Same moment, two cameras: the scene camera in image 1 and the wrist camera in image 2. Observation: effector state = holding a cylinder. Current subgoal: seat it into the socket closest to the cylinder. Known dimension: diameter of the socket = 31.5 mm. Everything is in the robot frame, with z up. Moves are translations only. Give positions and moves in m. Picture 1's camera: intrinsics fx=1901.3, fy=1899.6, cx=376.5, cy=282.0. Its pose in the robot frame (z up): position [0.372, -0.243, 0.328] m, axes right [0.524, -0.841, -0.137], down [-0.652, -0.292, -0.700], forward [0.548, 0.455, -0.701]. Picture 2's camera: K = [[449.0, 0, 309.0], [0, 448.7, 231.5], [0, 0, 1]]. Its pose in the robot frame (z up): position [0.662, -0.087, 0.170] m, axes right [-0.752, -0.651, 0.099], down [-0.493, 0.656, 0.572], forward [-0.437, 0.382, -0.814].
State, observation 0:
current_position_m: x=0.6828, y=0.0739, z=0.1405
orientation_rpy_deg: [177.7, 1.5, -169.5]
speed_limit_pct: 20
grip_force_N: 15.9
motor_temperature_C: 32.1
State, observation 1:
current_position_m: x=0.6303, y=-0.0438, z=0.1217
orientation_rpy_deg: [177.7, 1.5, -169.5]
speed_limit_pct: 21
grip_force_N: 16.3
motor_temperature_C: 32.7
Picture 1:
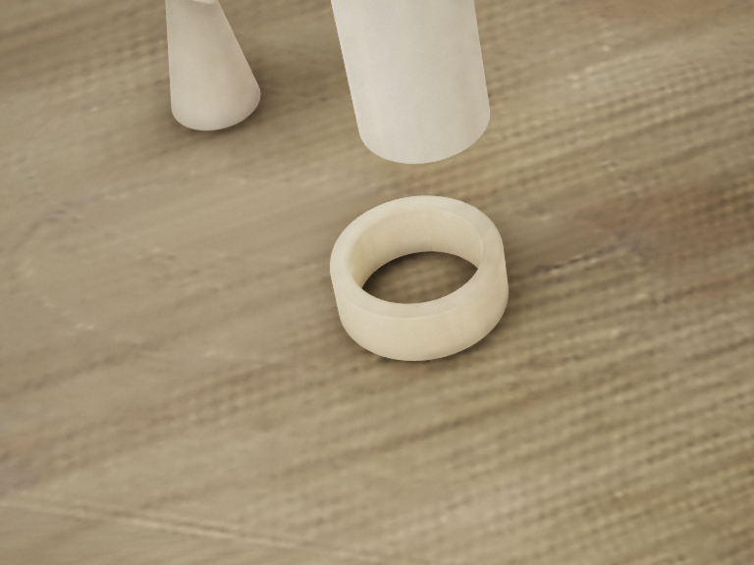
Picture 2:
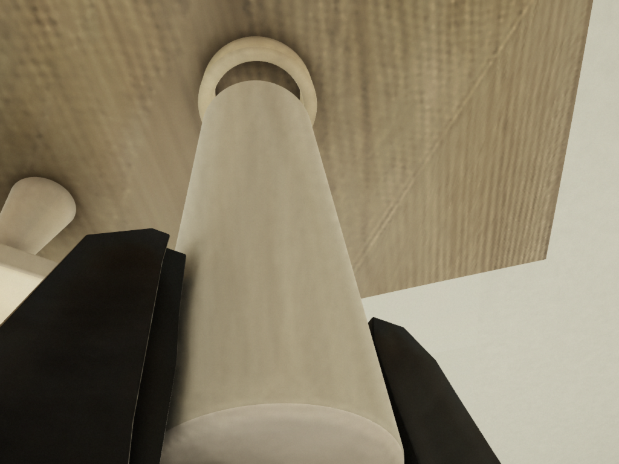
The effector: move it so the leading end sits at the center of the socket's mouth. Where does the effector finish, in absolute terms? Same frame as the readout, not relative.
x=0.6257, y=-0.0385, z=0.0822

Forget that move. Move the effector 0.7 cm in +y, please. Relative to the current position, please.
x=0.0000, y=0.0070, z=0.0000

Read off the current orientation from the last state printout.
[177.7, 1.5, -169.5]
